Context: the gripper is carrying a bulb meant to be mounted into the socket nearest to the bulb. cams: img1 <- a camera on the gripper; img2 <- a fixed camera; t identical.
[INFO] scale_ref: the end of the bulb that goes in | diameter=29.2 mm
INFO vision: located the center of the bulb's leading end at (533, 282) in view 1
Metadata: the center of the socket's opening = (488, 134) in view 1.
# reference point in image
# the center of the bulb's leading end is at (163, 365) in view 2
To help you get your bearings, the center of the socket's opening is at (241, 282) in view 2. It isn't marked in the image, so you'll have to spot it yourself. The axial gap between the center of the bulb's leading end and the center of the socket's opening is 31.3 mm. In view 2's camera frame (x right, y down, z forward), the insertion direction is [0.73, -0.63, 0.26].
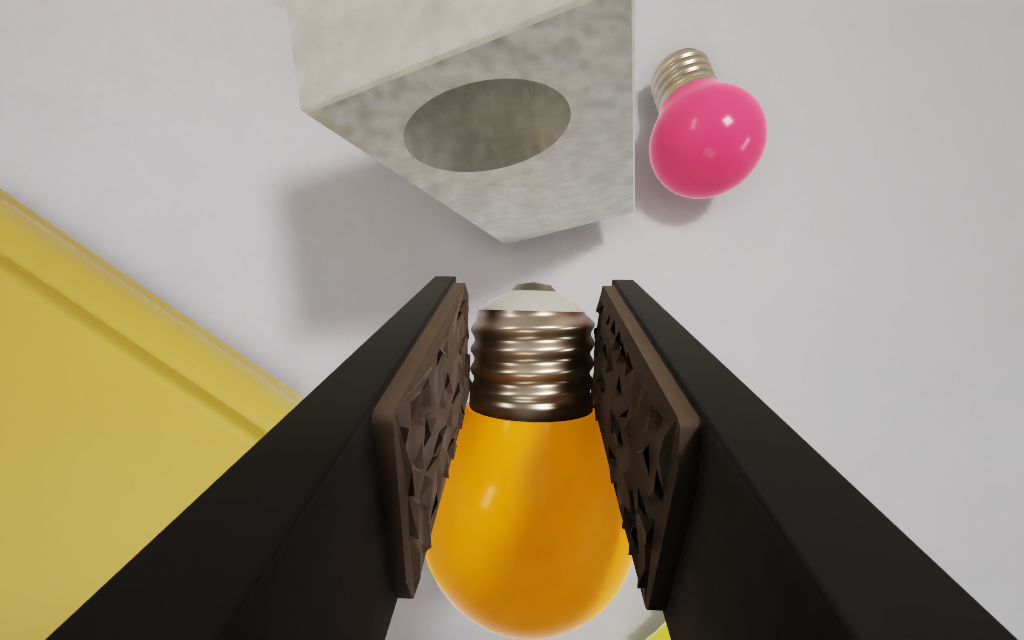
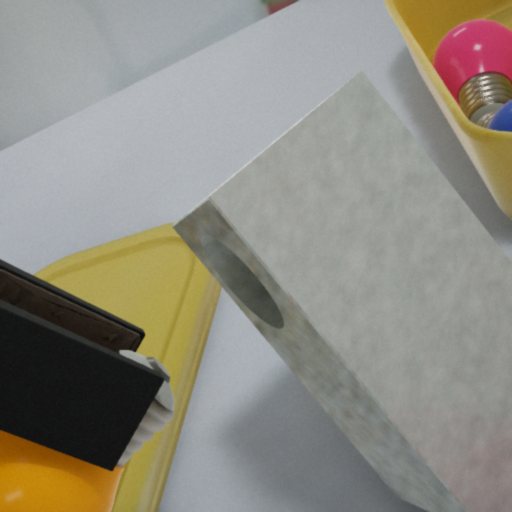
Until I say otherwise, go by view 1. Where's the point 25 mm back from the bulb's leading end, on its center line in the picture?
(530, 405)
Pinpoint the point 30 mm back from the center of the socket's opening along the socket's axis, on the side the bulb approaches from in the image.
(513, 277)
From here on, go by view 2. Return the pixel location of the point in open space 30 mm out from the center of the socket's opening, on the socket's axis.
(159, 354)
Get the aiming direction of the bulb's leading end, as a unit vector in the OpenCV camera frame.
[0.74, -0.67, 0.05]
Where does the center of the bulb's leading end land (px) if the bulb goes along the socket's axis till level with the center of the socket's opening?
(250, 288)
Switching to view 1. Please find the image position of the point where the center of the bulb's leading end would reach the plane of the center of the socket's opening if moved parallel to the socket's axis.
(507, 134)
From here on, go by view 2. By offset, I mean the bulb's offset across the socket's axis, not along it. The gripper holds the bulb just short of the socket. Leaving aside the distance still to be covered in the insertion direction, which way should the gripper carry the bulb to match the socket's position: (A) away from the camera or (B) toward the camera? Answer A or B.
A
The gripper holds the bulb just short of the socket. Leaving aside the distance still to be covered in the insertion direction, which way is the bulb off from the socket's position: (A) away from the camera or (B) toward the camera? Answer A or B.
B
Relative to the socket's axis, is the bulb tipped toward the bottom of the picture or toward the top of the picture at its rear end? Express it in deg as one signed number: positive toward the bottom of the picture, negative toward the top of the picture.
1
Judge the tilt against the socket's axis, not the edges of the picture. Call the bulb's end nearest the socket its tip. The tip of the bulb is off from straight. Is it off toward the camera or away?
toward
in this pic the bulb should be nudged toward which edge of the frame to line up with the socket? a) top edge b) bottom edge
a
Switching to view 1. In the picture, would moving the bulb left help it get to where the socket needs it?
Yes
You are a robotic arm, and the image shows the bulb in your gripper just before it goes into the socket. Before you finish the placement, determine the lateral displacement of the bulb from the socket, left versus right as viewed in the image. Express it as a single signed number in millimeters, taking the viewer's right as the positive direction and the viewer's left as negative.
+4 mm
